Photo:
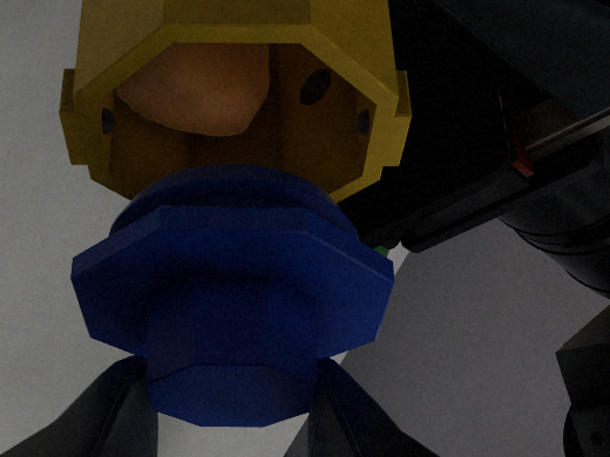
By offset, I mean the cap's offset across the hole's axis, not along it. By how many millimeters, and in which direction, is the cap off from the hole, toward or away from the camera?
12.9 mm away from the camera
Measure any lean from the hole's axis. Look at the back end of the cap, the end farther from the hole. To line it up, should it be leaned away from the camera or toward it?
Toward it
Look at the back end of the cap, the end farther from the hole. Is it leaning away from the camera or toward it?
Away
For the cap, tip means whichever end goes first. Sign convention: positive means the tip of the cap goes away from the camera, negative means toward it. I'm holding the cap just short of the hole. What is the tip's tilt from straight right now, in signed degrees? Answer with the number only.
-2
